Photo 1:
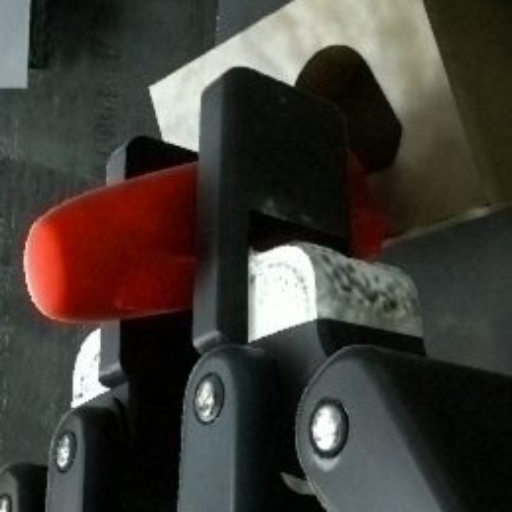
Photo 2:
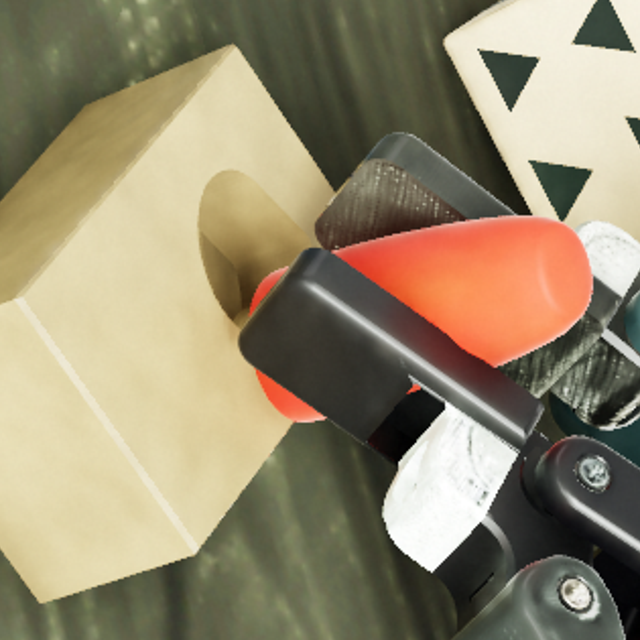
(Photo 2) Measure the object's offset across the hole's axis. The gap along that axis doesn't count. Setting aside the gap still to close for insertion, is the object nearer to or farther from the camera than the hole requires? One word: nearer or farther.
farther
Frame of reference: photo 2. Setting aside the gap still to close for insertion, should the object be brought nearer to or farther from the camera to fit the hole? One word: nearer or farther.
nearer
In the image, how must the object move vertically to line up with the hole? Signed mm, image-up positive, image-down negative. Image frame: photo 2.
+13.9 mm
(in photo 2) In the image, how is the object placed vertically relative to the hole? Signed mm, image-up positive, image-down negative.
-13.9 mm
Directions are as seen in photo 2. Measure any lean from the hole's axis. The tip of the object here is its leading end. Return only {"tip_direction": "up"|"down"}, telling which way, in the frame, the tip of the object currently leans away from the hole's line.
{"tip_direction": "up"}
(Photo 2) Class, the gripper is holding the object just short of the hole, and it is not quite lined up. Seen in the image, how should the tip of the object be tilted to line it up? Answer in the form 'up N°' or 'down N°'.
down 2.5°
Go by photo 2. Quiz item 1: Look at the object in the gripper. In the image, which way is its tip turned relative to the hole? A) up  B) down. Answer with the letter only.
A
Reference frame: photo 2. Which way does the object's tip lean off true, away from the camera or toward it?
Away
